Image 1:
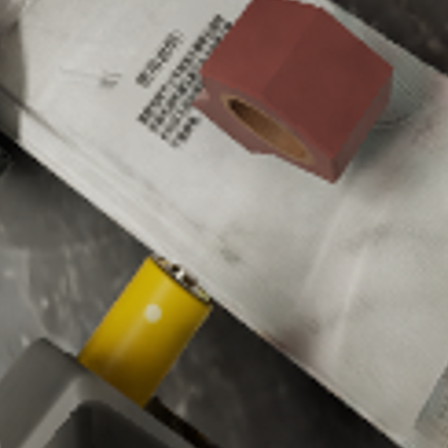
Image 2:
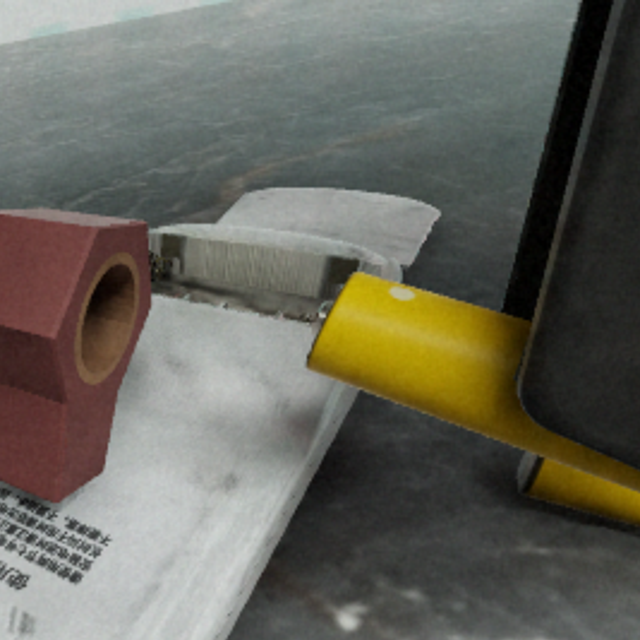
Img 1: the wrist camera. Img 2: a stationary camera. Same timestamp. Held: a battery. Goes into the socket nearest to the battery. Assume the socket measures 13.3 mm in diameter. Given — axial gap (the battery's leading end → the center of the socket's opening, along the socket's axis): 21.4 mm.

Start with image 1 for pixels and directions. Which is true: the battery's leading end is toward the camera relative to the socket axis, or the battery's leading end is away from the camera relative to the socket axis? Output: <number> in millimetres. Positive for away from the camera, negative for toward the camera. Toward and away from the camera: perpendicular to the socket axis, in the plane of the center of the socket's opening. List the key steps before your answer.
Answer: Image 1: leading end at [188, 270], socket at [266, 129]
Image 2: leading end at [316, 316], socket at [109, 320]
Let g be the gap along the axis, d the offset away from image 1's camera, and s the offset to the right in image 1
s ≈ 2.0 mm
In image 1 it looks 20.1 mm out along the axis: 0.98 g + 0.2 d = 20.1
In image 2 it looks -4.7 mm across the axis (down is positive): 0.86 d - 0.51 s = -4.7
Solving: g = 21.4 mm, d = -4.3 mm
=> -4.3
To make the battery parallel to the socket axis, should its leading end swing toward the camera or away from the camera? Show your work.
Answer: If it were straight, the battery would be seen about 89° from end-on
It's seen about 97° from end-on
Its tail end leans 97 - 89 = 8° away from the camera, so its leading end points toward the camera
=> away
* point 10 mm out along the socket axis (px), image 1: [225, 189]
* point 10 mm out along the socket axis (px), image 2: [191, 338]
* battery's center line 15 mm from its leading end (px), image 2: [494, 375]
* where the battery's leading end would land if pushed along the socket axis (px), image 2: [118, 279]
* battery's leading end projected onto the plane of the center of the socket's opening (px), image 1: [282, 132]
